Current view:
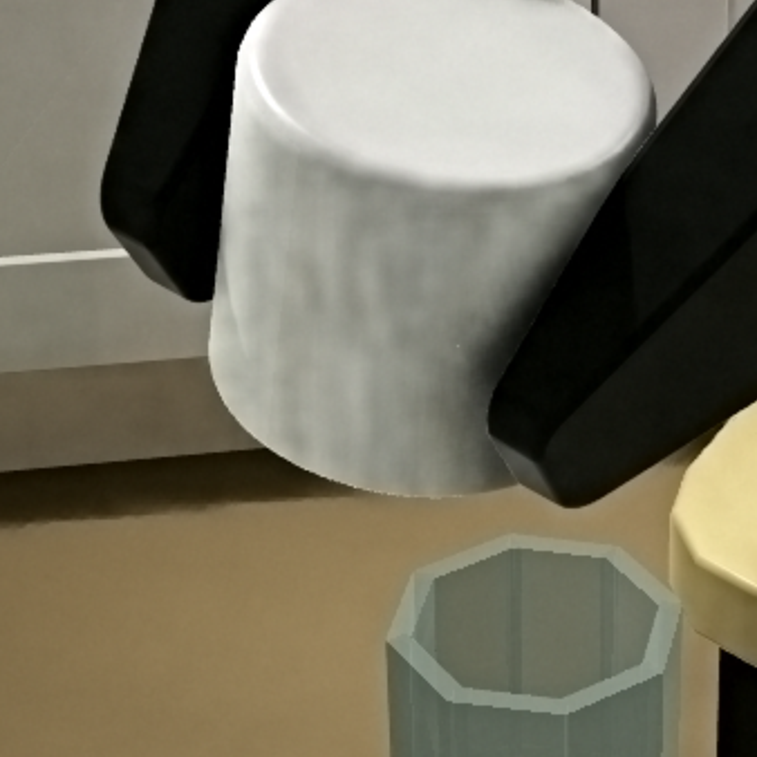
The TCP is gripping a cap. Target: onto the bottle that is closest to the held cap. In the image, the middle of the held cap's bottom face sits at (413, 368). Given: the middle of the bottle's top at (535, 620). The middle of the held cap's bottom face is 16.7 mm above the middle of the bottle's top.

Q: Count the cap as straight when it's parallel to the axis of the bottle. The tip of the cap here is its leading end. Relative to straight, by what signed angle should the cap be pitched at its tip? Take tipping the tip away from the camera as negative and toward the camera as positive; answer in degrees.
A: +5.9°
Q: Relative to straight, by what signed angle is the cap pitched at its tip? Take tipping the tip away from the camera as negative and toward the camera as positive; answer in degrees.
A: -5.9°
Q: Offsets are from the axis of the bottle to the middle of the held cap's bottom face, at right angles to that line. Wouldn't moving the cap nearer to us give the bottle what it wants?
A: Yes
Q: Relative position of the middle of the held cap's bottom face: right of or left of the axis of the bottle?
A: left
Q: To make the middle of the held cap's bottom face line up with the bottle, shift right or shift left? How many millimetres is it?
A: right, 6.9 mm
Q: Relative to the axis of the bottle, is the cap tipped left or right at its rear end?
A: right
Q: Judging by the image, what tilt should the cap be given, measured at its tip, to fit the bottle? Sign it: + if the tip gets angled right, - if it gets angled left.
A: 7.3°
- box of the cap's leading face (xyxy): [208, 246, 610, 501]
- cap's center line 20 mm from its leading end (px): (450, 85)
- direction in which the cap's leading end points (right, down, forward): [-0.23, 0.75, 0.62]
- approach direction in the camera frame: [-0.09, 0.82, 0.57]
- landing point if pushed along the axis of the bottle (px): (420, 595)
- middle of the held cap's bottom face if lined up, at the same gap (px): (534, 393)
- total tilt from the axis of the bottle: 9.4°
